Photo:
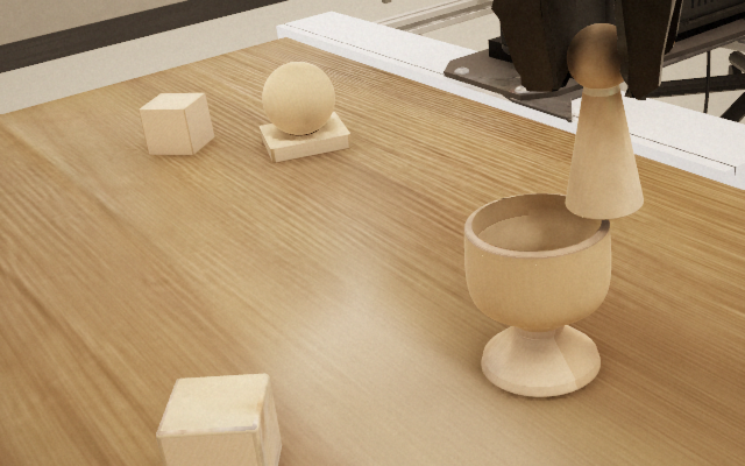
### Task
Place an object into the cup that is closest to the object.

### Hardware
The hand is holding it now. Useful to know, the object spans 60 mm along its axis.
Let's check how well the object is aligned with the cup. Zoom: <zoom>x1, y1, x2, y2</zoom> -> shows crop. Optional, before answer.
<zoom>365, 0, 745, 380</zoom>
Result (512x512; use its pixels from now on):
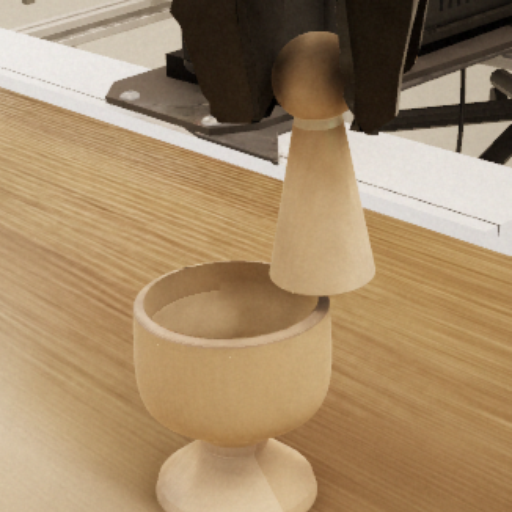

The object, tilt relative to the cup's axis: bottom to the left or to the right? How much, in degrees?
right, 1 degree

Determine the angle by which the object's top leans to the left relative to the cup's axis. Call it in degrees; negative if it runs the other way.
1

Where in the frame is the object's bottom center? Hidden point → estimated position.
x=321, y=272

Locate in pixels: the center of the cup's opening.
x=229, y=299

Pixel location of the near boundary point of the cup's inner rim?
x=228, y=340

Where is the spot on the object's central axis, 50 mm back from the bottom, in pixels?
x=317, y=74

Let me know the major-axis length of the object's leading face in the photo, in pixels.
105 px

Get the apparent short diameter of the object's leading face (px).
47 px

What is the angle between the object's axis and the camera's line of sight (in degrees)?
62 degrees

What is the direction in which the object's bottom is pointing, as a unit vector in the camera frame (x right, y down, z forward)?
[0.13, 0.87, 0.47]

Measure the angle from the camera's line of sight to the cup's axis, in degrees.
64 degrees

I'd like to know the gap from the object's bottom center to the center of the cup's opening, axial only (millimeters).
5.2 mm

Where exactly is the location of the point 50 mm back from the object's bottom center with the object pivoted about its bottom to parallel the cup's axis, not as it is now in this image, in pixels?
x=320, y=72

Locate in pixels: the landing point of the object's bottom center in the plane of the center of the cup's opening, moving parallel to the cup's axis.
x=322, y=291
